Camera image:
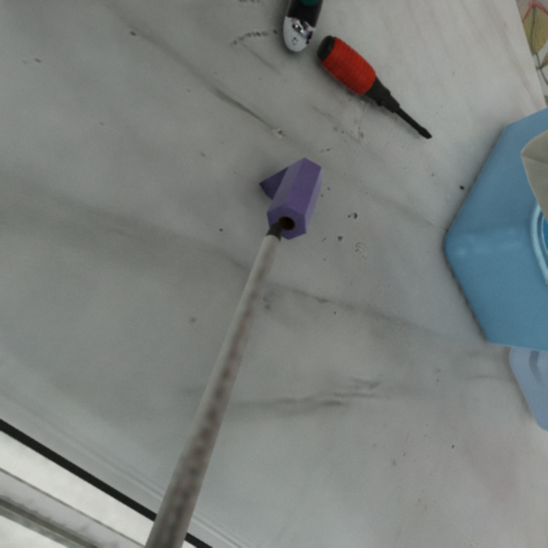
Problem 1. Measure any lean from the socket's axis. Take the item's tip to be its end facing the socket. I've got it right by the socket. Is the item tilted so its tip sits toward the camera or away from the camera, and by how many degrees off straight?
Tip away from the camera, 6.1°

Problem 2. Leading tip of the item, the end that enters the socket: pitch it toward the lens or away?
Toward the lens

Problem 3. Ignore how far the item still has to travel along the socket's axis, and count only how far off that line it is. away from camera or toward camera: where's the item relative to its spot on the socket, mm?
toward camera, 2.8 mm

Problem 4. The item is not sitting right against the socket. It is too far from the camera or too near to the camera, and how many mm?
Too near to the camera, by 2.8 mm.

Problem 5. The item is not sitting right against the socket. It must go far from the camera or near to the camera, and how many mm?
Far from the camera, by 2.8 mm.

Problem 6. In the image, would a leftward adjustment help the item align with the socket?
No

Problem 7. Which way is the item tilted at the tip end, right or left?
Left

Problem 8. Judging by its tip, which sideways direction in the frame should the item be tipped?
Right
